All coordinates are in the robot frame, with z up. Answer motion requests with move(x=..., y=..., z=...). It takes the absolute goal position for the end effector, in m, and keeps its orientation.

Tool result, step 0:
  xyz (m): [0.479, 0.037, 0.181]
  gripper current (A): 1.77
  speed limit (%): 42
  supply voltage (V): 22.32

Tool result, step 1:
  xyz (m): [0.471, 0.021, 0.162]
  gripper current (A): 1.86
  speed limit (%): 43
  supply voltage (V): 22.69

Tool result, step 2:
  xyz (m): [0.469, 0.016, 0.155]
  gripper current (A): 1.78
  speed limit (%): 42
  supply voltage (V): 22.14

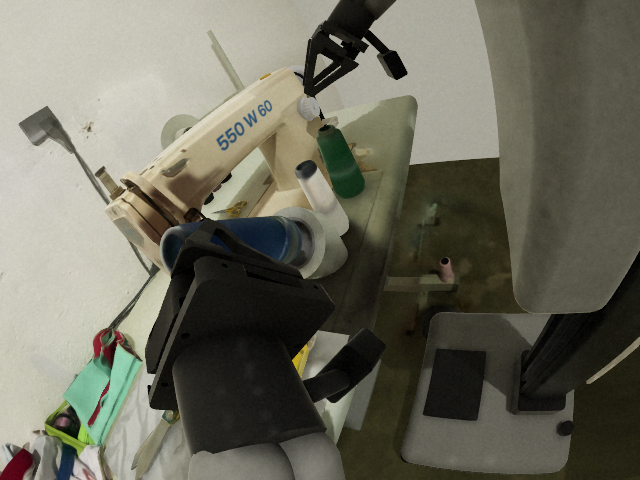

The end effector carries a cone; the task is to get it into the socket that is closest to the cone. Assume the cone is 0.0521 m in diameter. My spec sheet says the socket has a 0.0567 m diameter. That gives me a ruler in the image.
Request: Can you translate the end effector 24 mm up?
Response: move(x=0.469, y=0.016, z=0.179)
